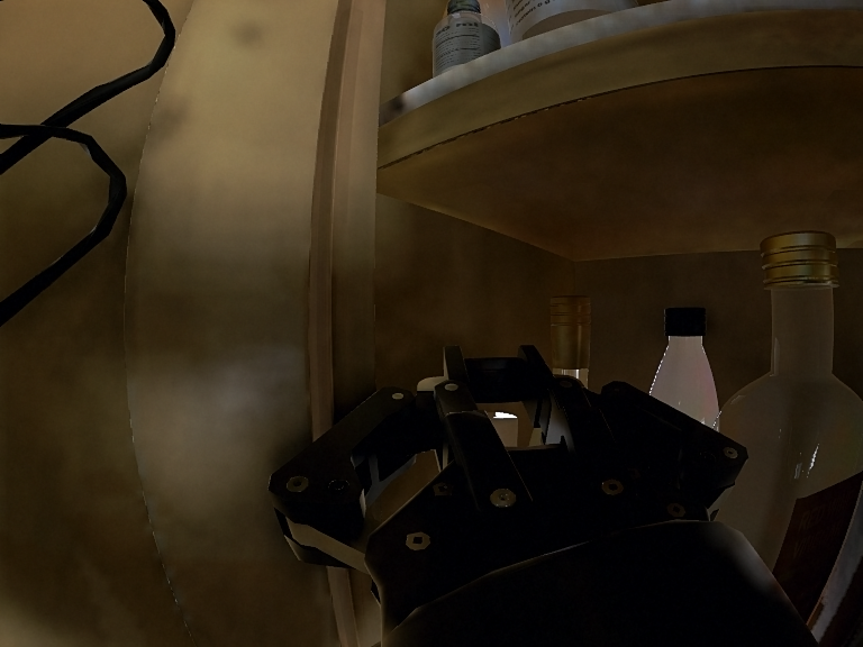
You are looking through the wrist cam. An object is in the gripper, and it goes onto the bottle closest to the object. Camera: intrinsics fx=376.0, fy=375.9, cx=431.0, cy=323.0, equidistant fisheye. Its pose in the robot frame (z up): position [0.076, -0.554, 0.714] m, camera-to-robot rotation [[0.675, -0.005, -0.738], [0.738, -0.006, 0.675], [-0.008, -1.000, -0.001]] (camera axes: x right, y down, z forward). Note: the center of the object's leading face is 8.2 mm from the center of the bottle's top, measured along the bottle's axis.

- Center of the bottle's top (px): [490, 418]
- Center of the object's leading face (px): [491, 401]
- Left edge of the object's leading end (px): [458, 401]
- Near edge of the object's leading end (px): [491, 403]
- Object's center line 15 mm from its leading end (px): [491, 367]
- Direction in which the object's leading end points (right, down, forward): [0.00, 0.99, -0.14]
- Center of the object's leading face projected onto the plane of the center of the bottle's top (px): [491, 418]
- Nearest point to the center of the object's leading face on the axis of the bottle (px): [490, 401]
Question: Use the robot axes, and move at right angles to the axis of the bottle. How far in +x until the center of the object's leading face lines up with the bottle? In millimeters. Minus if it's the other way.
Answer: 0
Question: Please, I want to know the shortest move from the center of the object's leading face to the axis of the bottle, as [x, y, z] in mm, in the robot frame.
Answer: [-0.2, -0.2, 0.0]
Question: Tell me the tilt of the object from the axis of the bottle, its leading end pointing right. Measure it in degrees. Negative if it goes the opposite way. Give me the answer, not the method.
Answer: 1
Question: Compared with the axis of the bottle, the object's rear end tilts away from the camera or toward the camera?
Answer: Away
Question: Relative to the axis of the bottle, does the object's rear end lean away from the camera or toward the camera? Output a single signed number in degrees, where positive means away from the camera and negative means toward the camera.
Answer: 8
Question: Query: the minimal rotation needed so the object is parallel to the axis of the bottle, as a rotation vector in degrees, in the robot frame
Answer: [6, 6, 0]
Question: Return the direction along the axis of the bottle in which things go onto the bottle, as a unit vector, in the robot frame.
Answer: [0.00, 0.00, -1.00]
